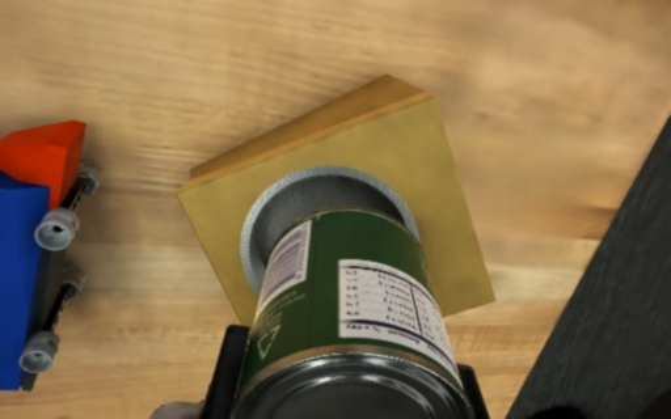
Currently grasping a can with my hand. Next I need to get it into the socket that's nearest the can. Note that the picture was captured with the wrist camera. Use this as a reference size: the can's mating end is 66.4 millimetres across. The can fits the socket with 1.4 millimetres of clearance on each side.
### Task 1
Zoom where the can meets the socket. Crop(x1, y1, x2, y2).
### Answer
crop(150, 29, 540, 419)
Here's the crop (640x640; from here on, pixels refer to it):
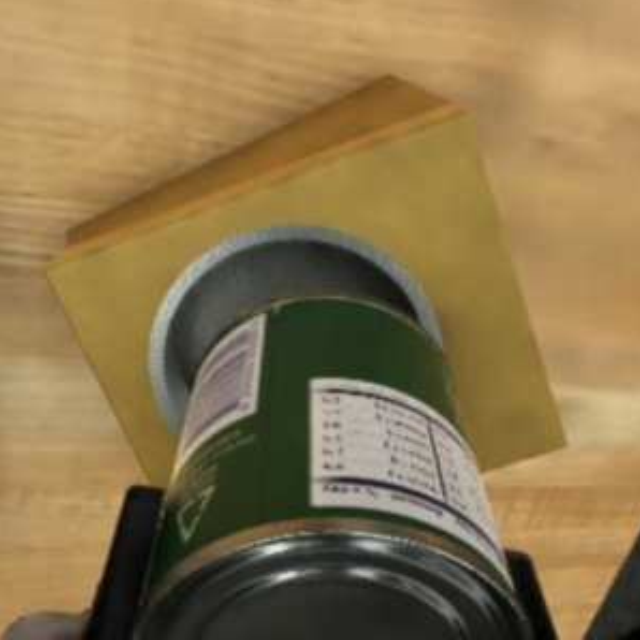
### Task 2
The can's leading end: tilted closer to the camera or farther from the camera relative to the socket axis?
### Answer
Closer
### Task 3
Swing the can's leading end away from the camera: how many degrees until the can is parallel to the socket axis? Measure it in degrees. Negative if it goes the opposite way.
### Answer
9.5
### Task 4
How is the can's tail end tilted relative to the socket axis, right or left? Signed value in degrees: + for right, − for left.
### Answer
0.8
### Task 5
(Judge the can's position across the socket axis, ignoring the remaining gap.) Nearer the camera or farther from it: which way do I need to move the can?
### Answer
Nearer the camera.
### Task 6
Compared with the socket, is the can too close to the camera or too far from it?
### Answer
Too far
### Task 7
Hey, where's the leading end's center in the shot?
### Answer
[322, 405]
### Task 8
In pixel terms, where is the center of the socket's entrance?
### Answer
[295, 368]
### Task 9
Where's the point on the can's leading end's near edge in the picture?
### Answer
[326, 288]
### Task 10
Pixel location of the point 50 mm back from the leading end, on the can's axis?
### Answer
[326, 559]
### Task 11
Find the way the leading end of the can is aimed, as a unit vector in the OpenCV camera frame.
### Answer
[0.00, -0.47, 0.88]
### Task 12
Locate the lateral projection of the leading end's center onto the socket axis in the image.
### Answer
[295, 381]
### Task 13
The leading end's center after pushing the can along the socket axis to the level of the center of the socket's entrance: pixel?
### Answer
[322, 391]
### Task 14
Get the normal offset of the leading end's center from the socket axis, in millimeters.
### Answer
9 mm
